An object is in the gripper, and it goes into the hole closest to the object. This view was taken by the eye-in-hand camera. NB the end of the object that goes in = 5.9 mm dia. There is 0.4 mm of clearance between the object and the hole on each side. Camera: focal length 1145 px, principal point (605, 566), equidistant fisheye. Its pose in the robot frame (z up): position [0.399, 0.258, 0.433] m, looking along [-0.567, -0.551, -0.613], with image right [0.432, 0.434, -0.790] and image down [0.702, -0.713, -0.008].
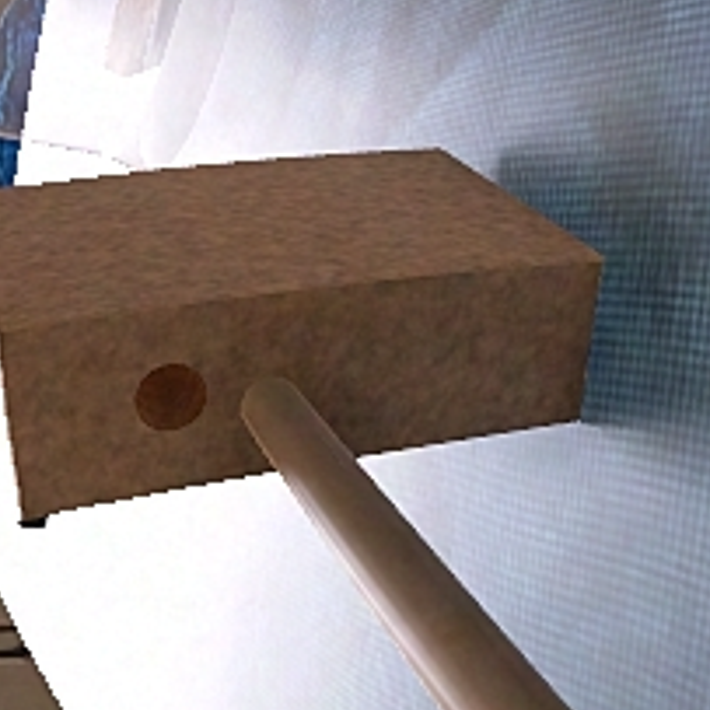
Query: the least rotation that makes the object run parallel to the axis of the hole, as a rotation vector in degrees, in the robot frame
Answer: [1, -3, 0]
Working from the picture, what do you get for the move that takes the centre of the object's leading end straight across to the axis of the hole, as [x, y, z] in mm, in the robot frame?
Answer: [0.7, -3.3, 6.4]
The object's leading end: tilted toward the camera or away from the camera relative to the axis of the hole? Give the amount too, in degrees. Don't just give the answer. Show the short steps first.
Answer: If it were straight, the object would be seen about 32° from end-on
It's seen about 34° from end-on
Its back end leans 34 - 32 = 2° away from the camera, so its leading end points toward the camera
Answer: toward, 2 deg
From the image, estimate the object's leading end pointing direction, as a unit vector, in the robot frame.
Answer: [-0.98, -0.19, 0.06]
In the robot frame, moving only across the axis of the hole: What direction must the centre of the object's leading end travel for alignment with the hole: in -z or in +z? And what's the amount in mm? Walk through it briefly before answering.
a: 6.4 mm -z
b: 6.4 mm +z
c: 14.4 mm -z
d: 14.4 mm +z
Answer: Move right ≈ -7.1 mm, along [-0.12, 0.60, -0.79]
Move away from the camera ≈ -1.3 mm, along [0.15, -0.77, -0.62]
z: -7.1 × -0.79 + -1.3 × -0.62 = 6.4 mm
Answer: b
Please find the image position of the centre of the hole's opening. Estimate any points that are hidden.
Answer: (170, 398)
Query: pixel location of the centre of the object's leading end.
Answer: (267, 401)
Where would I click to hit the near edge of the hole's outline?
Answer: (154, 368)
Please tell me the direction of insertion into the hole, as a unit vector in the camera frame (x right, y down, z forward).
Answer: [-0.51, -0.55, 0.66]
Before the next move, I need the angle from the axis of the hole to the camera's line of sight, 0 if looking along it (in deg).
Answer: 29 deg
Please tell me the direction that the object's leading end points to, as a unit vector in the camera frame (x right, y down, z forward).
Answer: [-0.55, -0.55, 0.63]
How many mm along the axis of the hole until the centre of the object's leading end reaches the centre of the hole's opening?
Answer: 6.6 mm
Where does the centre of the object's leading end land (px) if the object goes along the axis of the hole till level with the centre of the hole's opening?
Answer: (246, 368)
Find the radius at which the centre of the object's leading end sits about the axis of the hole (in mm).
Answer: 7.3 mm
